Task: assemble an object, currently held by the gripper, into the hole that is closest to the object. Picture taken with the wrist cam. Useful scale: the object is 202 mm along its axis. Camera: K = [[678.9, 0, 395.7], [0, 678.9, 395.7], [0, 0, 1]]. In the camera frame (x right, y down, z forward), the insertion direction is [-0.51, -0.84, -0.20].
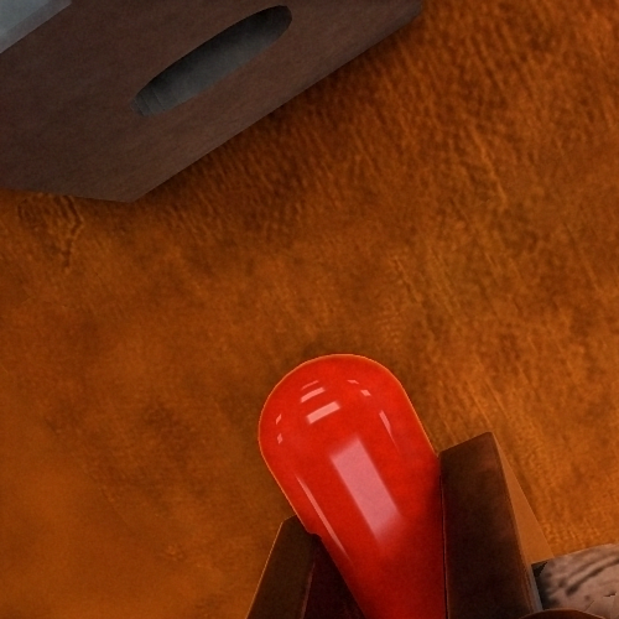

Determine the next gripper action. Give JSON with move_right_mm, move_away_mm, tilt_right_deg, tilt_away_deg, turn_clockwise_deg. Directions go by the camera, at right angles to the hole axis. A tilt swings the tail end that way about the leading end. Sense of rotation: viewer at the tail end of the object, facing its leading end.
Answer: {"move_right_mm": 8.8, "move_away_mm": -1.7, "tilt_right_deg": 4, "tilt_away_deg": -1, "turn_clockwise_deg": 0}
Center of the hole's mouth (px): [212, 63]
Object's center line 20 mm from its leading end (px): [382, 511]
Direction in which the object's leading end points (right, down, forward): [-0.45, -0.87, -0.21]
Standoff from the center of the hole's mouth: 0.0312 m
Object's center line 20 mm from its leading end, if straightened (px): [392, 506]
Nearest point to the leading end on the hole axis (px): [370, 324]
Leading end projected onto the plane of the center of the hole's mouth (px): [141, 111]
